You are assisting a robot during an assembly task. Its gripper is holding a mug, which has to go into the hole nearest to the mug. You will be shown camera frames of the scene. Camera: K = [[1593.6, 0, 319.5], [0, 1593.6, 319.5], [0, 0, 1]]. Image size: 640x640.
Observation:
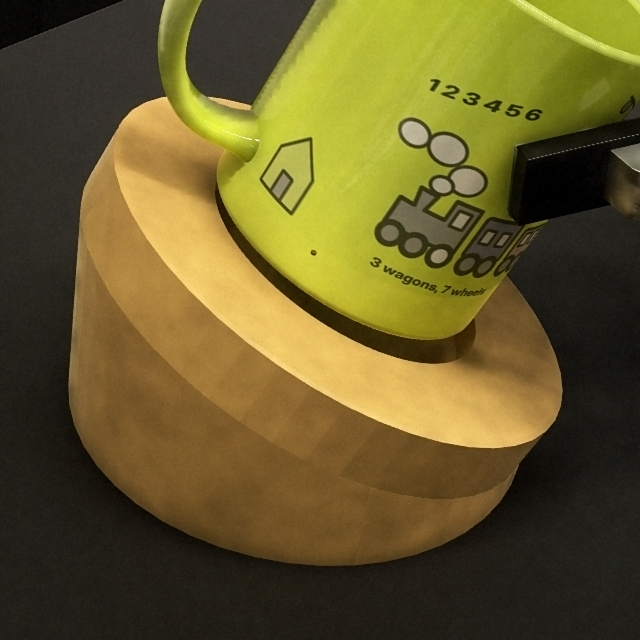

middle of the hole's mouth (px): (348, 257)
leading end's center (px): (344, 241)
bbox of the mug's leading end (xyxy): [214, 147, 468, 343]
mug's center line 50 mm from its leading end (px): (439, 100)
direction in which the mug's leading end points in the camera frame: [-0.50, 0.73, 0.46]
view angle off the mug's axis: 65°
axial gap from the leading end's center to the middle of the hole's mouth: 2.4 mm
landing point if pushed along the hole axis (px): (340, 247)
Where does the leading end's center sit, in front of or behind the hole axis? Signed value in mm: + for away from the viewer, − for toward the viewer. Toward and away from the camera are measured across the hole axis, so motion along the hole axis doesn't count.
2.1
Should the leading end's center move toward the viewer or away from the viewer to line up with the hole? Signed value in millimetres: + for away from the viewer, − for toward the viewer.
-2.1
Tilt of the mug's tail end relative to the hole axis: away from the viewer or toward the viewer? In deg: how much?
toward, 1°
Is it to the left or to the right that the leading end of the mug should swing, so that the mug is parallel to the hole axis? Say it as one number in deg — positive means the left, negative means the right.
1
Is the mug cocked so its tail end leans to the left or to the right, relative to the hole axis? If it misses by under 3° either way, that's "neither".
neither
